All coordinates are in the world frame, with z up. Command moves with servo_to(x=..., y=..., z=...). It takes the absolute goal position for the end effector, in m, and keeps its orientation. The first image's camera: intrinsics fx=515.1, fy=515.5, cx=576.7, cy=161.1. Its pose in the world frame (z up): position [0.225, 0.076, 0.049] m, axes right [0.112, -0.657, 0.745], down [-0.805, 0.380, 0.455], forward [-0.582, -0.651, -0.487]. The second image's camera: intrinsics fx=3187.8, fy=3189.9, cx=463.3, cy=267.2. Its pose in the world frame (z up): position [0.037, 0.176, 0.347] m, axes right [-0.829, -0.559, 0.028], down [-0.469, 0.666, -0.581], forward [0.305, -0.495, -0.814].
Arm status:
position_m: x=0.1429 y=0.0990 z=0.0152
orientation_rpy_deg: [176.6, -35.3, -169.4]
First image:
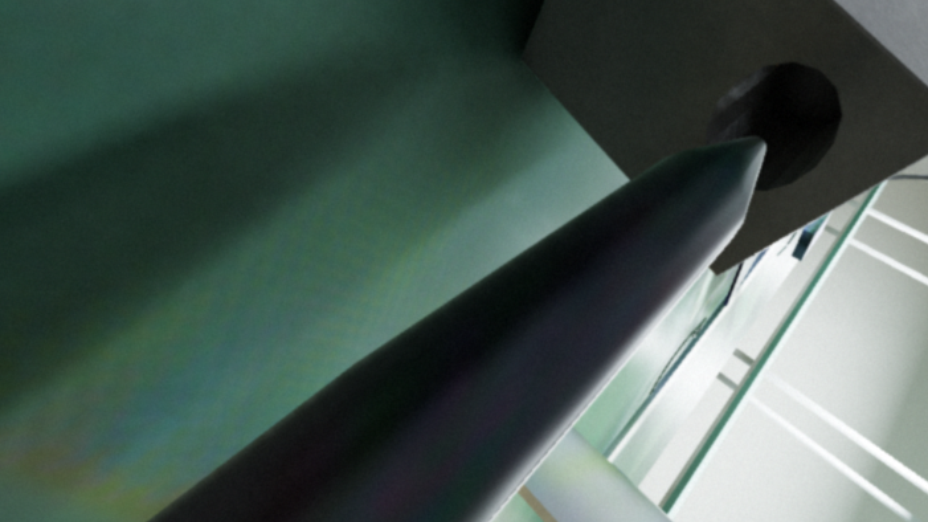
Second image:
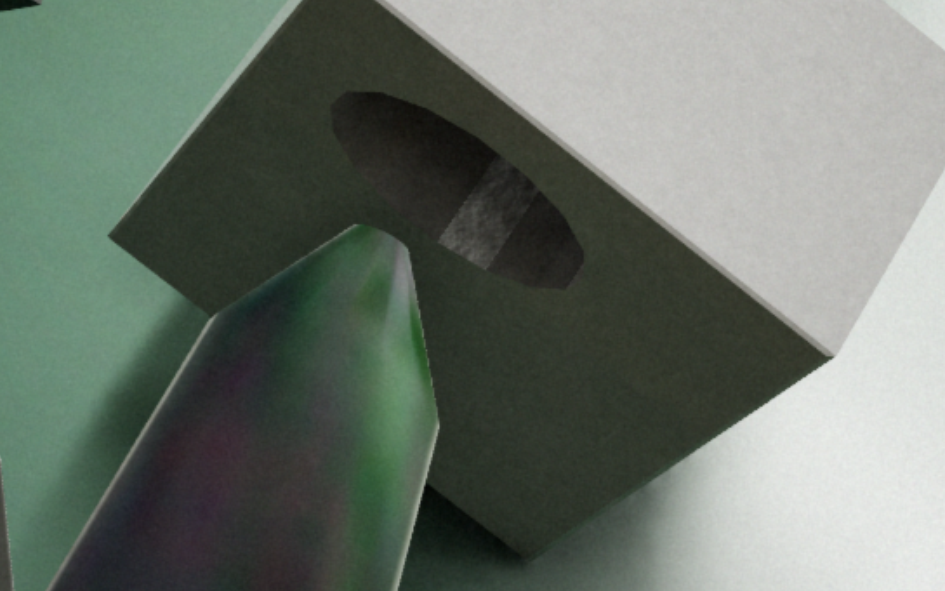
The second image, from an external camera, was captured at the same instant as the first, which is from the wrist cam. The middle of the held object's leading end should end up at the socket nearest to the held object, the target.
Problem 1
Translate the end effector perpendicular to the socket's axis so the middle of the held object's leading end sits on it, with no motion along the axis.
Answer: servo_to(x=0.1390, y=0.0986, z=0.0129)
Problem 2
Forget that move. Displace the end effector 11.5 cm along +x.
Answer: servo_to(x=0.2579, y=0.0990, z=0.0152)
